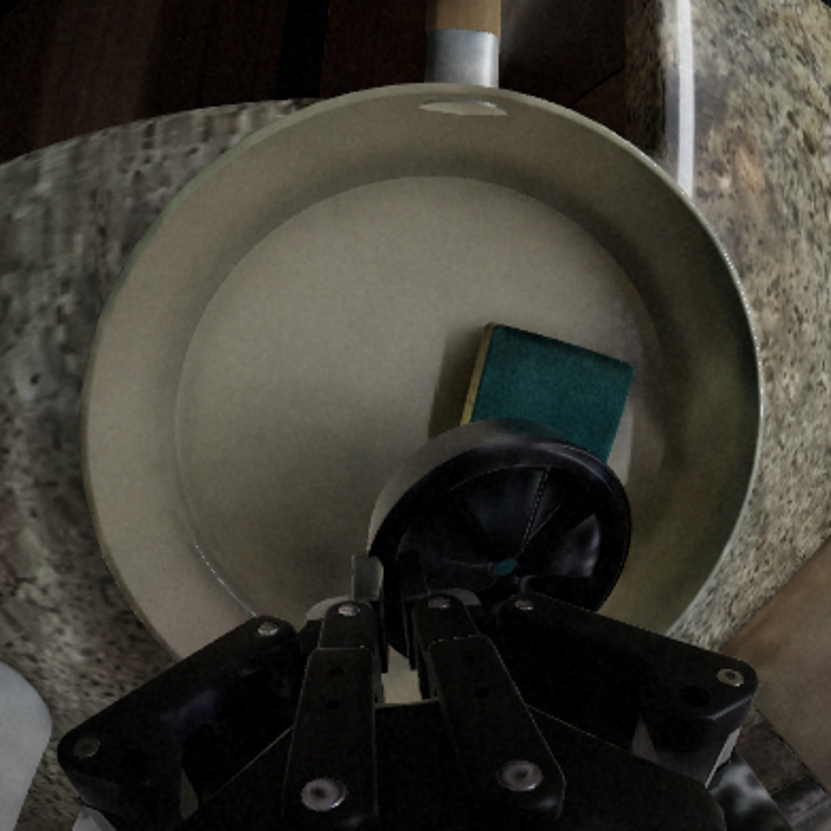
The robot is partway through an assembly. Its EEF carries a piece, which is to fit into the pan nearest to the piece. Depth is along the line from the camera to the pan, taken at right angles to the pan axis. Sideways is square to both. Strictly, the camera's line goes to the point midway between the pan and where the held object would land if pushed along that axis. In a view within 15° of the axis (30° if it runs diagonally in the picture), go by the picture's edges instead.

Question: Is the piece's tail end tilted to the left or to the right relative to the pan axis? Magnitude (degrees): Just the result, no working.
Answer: Right, 1.1 deg
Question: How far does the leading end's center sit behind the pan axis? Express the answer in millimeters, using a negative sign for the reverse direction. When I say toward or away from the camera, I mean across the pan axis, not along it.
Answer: 18
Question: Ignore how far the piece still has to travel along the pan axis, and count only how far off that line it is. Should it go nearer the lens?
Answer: Yes
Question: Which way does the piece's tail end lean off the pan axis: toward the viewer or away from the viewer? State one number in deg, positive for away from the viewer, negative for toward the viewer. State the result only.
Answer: 2.5
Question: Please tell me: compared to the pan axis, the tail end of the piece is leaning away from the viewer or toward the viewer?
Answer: Away
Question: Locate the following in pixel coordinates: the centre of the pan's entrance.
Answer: (464, 487)
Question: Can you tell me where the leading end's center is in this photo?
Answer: (489, 530)
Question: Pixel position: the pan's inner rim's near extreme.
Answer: (253, 142)
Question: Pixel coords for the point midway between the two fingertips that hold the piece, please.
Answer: (387, 576)
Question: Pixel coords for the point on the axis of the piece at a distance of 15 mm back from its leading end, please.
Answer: (502, 550)
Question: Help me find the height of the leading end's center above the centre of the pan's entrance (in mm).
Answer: 5 mm
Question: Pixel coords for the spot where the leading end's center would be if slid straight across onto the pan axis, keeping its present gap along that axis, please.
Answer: (467, 492)
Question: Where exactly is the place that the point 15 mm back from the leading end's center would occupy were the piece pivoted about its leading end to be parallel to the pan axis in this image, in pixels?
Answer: (501, 549)
